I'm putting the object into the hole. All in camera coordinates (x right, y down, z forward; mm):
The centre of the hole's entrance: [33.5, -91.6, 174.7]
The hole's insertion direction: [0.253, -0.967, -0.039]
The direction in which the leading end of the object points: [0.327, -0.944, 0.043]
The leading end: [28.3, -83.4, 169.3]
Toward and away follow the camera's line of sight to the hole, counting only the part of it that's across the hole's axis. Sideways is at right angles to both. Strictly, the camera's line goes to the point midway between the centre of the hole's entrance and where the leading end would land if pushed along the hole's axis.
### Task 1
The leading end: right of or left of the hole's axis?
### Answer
Left
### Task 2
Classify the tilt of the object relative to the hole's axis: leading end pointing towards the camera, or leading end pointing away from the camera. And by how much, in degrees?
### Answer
Away, 5 degrees
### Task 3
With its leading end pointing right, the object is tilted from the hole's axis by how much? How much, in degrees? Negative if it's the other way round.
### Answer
4
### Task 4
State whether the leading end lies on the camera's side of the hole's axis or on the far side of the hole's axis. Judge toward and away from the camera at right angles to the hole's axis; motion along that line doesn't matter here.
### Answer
Camera's side
